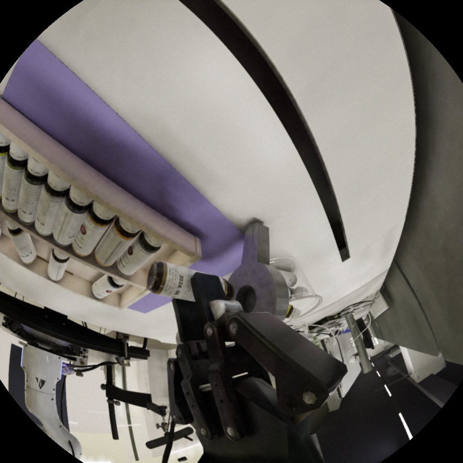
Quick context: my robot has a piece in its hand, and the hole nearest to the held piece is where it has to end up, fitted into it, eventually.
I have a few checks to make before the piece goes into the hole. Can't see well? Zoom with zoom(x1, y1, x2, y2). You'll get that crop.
zoom(130, 190, 280, 340)
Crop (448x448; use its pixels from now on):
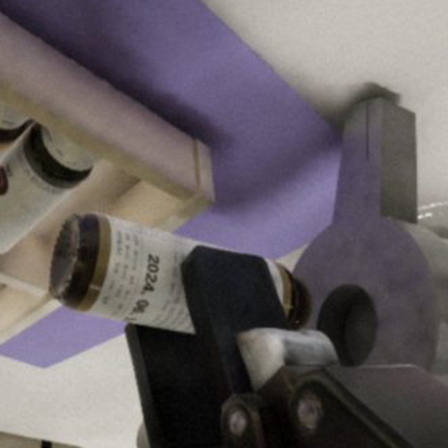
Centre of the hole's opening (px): (344, 327)
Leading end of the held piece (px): (292, 306)
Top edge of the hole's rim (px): (350, 283)
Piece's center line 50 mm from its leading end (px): (139, 275)
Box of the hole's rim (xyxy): [316, 283, 377, 372]
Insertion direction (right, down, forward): [0.79, 0.30, 0.54]
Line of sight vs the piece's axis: 50°
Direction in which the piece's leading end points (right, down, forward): [0.74, 0.33, 0.58]
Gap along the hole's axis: 17.6 mm
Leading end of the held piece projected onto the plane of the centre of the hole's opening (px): (337, 312)
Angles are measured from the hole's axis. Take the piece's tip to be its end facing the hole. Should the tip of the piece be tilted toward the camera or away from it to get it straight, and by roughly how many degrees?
Toward the camera, 4°
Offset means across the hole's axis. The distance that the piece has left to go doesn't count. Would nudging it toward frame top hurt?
Yes
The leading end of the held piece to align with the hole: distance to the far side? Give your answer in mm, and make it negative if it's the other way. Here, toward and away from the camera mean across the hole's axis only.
-4.4
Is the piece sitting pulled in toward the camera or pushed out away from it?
Pushed out away from the camera, 4.4 mm.
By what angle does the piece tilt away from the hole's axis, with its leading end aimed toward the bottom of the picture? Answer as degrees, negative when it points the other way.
2
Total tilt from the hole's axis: 4°
